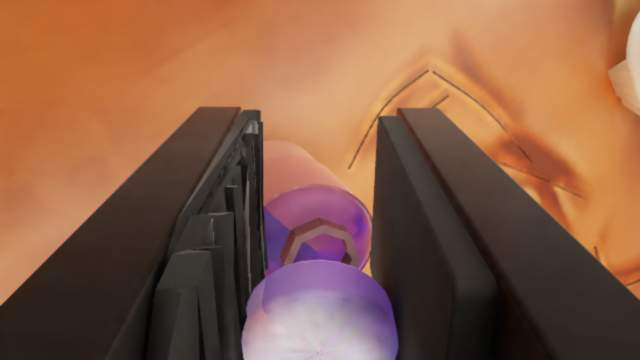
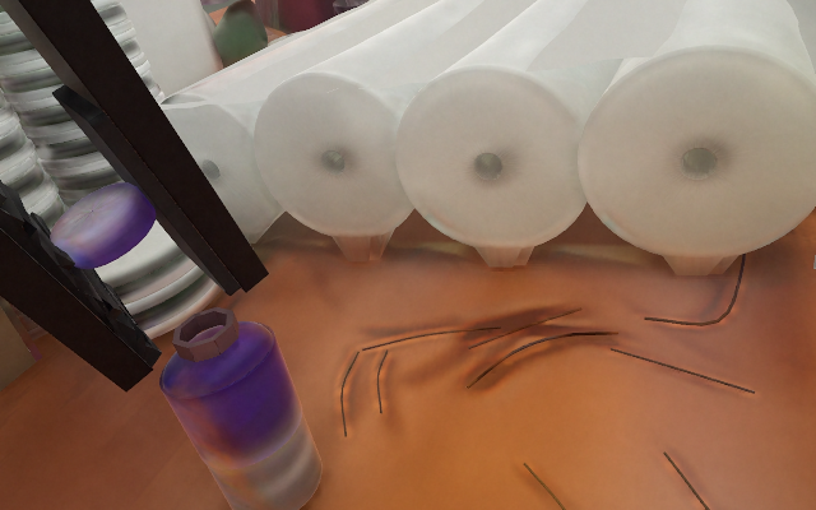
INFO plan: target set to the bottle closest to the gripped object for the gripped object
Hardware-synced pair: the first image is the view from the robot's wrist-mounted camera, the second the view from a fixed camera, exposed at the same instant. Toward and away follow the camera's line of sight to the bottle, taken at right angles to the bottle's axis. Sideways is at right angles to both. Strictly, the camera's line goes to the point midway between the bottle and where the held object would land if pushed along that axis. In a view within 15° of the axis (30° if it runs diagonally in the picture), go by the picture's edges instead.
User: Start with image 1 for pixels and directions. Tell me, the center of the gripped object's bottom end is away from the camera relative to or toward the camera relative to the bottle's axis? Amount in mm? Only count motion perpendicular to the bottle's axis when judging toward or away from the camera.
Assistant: toward, 7.3 mm
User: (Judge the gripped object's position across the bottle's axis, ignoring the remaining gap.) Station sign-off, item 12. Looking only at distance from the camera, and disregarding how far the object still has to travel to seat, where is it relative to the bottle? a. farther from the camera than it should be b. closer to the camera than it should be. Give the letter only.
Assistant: b
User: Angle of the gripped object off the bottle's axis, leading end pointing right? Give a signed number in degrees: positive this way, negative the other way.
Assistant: +15
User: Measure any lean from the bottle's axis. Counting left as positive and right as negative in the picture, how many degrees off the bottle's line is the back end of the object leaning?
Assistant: 15°
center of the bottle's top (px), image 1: (322, 261)
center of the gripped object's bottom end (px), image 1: (319, 311)
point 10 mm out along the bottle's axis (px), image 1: (338, 288)
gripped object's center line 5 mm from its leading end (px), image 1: (319, 338)
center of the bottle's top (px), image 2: (203, 326)
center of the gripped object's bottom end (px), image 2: (116, 237)
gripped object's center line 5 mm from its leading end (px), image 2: (99, 219)
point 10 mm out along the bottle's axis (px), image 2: (184, 288)
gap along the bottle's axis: 23.8 mm
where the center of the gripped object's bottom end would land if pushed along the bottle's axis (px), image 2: (166, 333)
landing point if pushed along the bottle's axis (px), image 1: (285, 238)
